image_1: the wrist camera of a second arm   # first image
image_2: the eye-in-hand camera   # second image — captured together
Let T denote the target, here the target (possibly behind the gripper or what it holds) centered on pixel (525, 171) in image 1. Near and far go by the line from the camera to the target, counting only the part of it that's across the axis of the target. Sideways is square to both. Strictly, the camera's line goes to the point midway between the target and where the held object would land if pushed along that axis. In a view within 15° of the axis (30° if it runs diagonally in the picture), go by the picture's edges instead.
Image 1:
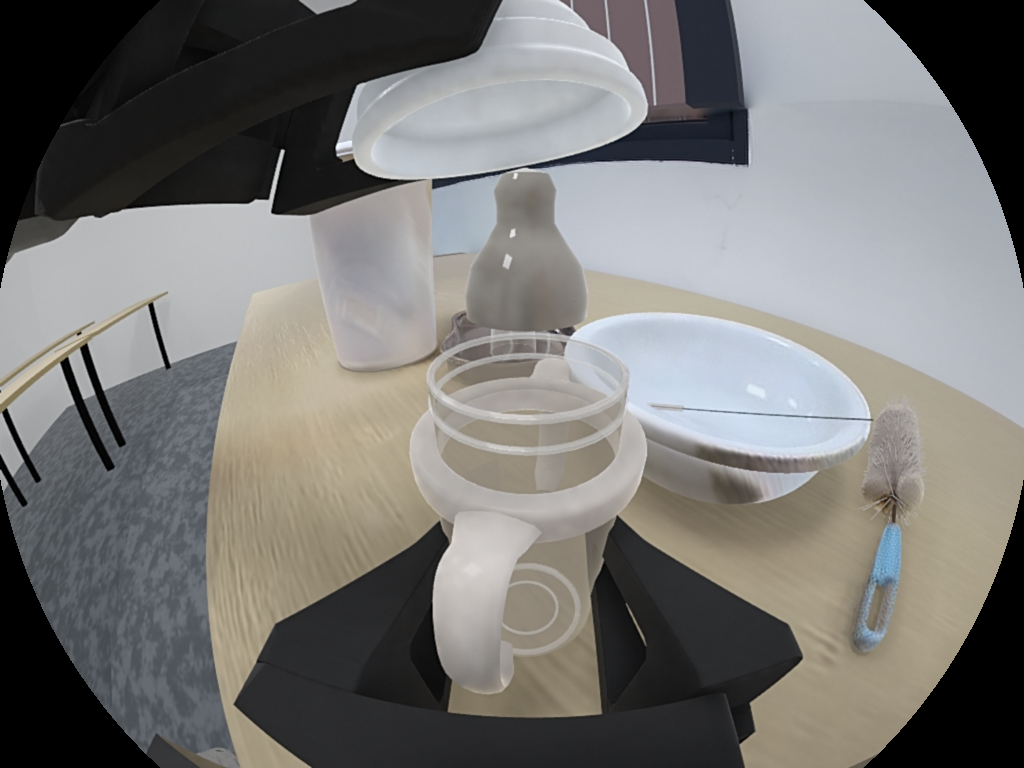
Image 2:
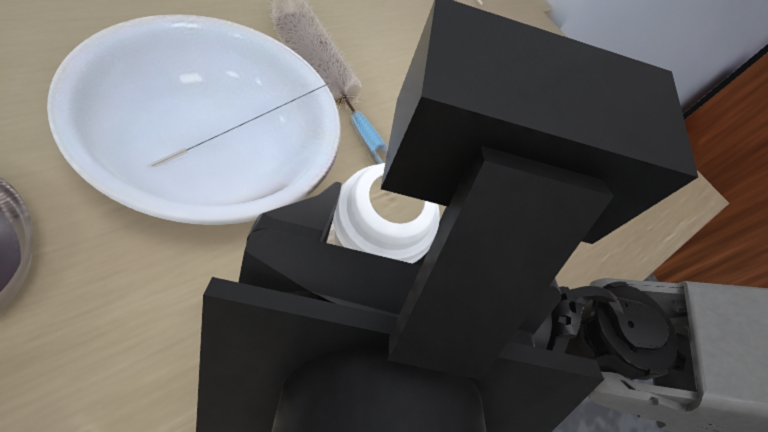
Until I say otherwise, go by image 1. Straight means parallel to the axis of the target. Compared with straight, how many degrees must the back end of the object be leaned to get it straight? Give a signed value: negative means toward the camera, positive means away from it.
-5°

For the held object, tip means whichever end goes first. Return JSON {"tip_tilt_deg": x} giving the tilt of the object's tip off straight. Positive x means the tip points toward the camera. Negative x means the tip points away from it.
{"tip_tilt_deg": 5}

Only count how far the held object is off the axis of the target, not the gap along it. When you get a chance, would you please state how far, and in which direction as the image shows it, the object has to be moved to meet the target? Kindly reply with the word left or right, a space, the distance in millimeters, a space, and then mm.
right 4.0 mm

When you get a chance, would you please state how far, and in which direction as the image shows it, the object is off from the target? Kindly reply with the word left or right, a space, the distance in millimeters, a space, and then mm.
left 4.0 mm

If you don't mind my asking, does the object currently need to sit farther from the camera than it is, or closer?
farther

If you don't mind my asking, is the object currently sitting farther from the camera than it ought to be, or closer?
closer

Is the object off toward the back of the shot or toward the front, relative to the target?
Toward the front

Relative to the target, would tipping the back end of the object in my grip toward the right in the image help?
Yes
